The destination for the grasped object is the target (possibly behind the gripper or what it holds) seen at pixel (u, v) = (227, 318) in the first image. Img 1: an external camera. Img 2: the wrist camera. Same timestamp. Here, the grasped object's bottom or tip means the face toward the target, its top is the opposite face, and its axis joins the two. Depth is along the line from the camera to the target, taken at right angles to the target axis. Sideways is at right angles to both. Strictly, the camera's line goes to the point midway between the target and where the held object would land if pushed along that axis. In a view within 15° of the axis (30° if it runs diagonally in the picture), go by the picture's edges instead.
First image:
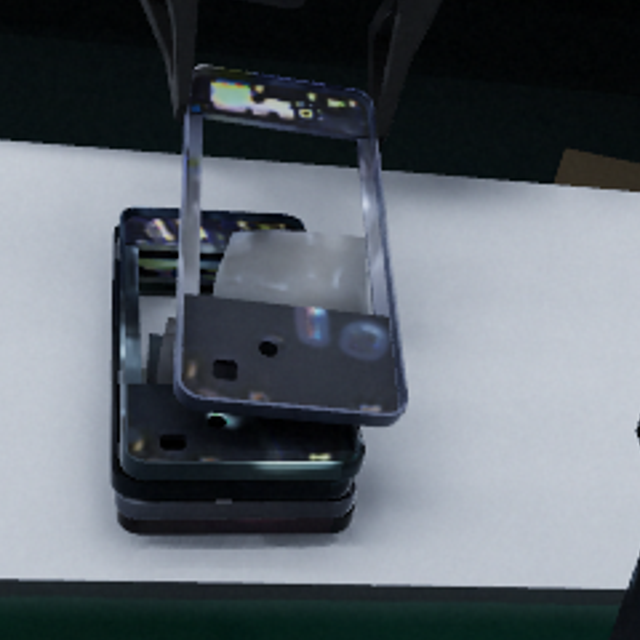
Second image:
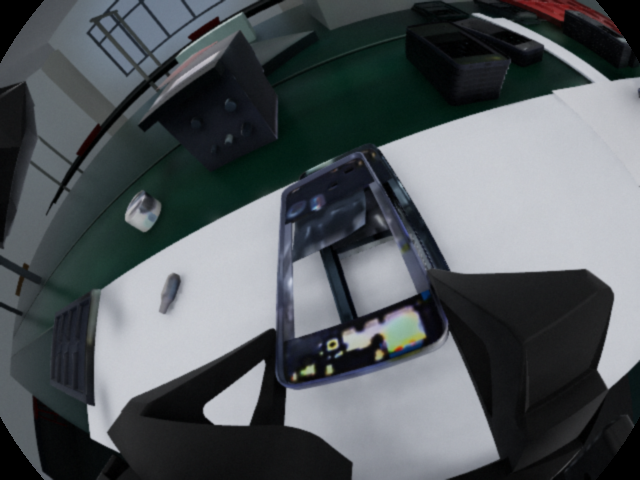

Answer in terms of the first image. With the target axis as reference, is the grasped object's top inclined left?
no

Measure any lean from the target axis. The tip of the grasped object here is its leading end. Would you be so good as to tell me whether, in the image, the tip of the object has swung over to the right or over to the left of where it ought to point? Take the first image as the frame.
It has swung 6° over to the left.

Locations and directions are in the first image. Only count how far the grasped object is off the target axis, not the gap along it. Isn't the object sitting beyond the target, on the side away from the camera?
Yes

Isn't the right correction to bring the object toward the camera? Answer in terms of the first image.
Yes

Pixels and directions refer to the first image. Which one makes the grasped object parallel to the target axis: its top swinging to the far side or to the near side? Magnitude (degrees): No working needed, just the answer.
17° to the far side

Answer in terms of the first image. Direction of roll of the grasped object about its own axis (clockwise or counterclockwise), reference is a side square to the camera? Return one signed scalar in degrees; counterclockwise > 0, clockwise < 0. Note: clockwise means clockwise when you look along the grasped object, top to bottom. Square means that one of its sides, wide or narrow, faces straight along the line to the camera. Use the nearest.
14

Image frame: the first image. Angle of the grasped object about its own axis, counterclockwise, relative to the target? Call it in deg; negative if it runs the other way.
-2

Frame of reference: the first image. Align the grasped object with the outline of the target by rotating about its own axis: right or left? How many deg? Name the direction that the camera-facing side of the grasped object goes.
2° right
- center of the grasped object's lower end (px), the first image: [284, 235]
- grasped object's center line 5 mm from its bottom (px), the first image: [286, 225]
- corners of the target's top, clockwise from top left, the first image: [118, 206], [302, 215], [371, 466], [119, 466]
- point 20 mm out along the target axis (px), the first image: [232, 271]
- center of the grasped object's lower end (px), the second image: [337, 239]
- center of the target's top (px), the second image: [367, 229]
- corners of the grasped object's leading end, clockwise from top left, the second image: [285, 196], [363, 156], [456, 343], [284, 393]
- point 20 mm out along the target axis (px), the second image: [361, 214]
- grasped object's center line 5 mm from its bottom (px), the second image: [333, 234]
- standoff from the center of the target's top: 27.9 mm
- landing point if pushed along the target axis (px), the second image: [349, 256]
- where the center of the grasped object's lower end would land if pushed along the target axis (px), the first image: [275, 298]

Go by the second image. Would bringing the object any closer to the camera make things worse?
Yes

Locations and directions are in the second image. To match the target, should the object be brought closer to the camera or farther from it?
Farther

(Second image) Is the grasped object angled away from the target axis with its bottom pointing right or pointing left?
right

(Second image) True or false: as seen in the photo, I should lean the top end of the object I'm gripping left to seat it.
False
